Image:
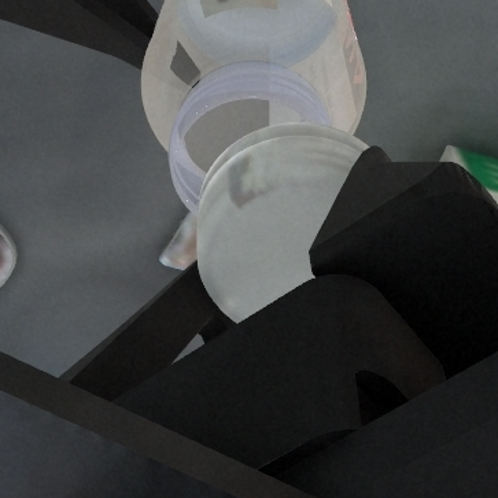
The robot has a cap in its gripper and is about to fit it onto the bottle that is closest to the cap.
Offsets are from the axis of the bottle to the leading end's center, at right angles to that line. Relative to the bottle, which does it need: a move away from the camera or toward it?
toward
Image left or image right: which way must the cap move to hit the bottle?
Image left
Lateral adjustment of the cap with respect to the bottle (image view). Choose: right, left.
Left
